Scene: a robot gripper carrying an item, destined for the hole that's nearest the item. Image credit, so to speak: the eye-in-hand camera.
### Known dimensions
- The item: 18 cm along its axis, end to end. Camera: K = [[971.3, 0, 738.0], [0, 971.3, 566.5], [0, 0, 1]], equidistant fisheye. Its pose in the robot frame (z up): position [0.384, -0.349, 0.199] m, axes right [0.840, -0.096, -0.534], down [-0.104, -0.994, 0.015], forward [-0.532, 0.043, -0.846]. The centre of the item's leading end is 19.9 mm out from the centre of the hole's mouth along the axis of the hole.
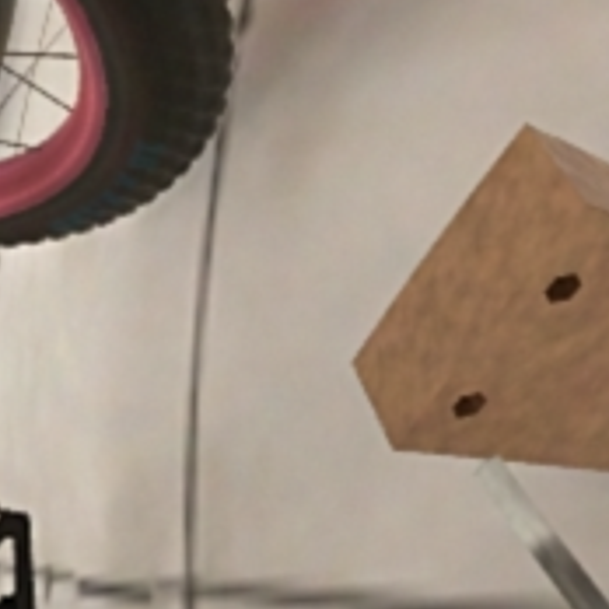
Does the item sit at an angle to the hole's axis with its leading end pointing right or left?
left
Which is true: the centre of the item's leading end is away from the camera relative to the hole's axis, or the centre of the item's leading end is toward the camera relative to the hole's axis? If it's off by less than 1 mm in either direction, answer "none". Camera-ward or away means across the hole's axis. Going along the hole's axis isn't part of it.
toward
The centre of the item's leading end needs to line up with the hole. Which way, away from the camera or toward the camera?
away
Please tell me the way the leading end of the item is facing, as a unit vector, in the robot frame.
[-0.54, 0.83, 0.12]
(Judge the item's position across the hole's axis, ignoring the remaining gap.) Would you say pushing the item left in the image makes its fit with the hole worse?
Yes
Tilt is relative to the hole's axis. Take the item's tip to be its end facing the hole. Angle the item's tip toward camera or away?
away
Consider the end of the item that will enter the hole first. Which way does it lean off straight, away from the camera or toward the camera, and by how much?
Toward the camera, 5°
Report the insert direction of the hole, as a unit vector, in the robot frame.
[-0.53, 0.85, 0.00]
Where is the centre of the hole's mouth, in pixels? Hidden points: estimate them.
[469, 405]
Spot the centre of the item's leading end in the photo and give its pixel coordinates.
[488, 467]
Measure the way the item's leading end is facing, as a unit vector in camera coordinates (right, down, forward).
[-0.60, -0.77, 0.22]
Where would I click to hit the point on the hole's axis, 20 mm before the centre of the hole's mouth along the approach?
[511, 481]
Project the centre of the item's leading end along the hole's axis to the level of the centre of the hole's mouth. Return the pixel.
[445, 389]
